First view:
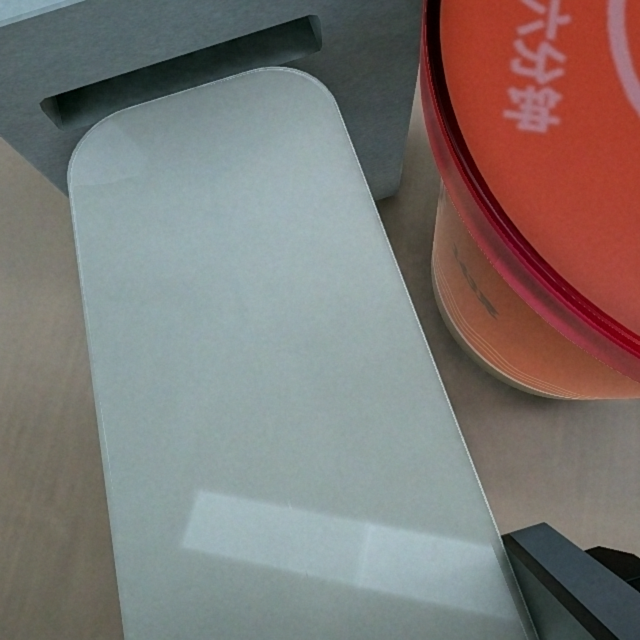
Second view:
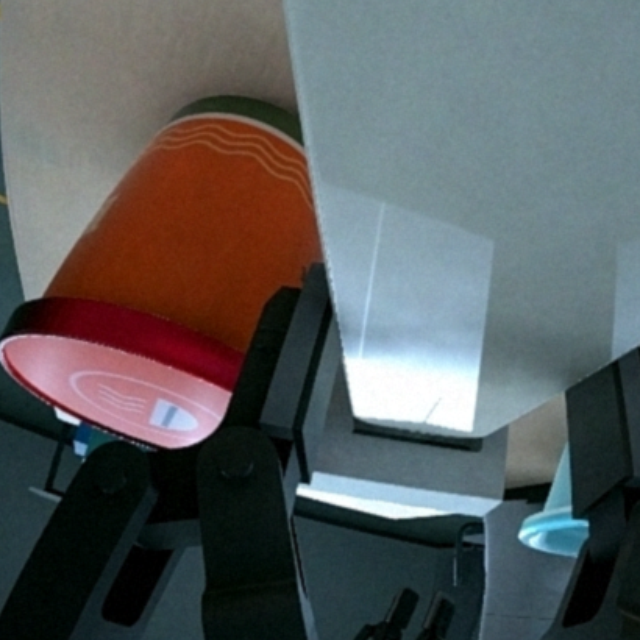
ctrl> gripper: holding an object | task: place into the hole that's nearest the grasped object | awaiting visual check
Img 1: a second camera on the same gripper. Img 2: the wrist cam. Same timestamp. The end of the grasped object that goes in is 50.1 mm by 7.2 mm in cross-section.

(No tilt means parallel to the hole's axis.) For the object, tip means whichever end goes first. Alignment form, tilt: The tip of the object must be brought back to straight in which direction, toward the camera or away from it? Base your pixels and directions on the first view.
The tip must be brought back 10° toward the camera.
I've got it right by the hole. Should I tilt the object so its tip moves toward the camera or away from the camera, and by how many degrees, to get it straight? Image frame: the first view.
Tip toward the camera, 10°
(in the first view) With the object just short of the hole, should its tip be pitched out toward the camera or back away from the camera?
Out toward the camera
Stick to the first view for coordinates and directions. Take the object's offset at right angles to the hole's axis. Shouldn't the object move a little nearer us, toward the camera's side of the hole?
Yes
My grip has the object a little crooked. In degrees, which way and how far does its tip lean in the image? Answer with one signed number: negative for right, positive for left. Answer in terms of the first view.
-2°
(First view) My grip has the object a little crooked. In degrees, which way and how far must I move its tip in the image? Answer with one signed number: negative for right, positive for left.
2°
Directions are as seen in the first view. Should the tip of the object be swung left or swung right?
It should be swung left.
